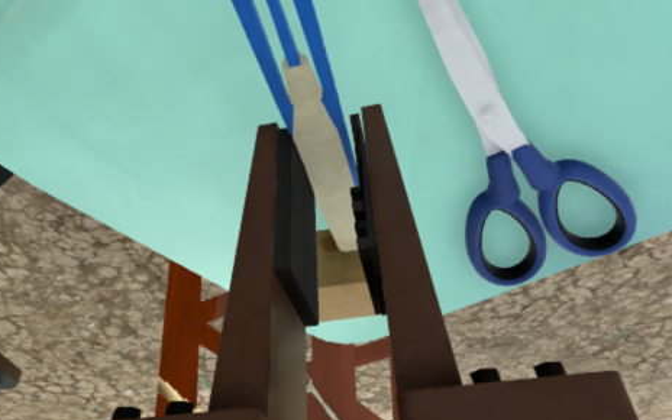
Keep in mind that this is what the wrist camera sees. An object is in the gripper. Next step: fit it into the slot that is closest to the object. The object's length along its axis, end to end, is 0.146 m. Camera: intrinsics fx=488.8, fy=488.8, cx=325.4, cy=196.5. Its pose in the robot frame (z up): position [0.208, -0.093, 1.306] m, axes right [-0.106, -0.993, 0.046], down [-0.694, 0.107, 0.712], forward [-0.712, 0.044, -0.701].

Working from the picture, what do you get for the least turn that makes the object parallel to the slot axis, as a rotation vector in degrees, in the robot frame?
[1, 5, -5]
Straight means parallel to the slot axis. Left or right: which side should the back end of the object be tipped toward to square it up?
Right
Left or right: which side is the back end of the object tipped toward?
Left
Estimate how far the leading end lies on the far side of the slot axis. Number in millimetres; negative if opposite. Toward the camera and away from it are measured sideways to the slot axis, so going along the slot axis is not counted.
-3.3
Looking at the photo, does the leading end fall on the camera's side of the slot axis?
yes
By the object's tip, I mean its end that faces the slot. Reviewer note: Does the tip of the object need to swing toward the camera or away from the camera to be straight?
The tip needs to swing 5° toward the camera.
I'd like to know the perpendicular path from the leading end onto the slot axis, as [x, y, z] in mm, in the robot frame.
[0.7, 6.4, -3.1]
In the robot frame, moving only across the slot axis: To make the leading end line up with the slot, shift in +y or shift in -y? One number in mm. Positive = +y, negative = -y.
6.4
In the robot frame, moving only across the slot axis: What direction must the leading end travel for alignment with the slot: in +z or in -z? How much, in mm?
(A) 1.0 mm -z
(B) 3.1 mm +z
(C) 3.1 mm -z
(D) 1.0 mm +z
C
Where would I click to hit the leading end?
(357, 245)
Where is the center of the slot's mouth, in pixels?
(338, 242)
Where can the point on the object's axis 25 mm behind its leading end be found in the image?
(347, 217)
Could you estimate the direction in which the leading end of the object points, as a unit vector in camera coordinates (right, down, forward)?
[0.18, 0.43, 0.88]
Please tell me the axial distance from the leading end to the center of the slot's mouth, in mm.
2.6
